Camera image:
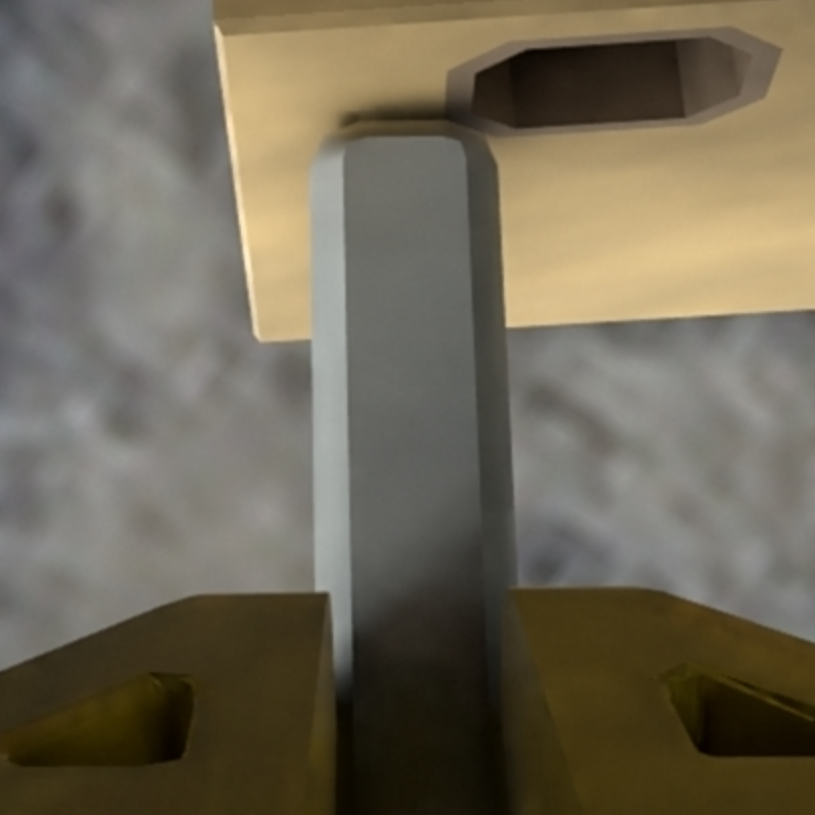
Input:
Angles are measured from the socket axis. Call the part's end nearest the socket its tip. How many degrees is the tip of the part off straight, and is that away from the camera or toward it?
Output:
4°, away from the camera
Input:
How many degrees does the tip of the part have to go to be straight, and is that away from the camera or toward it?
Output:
4°, toward the camera
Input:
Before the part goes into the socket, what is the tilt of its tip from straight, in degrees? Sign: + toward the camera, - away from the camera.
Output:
-4°
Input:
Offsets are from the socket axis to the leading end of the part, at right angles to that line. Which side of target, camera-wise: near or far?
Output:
Far.
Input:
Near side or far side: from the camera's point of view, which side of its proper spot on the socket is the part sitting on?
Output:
Far side
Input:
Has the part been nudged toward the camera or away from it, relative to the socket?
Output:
Away from it
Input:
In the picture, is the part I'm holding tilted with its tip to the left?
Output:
No
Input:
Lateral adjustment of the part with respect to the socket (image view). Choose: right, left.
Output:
Right
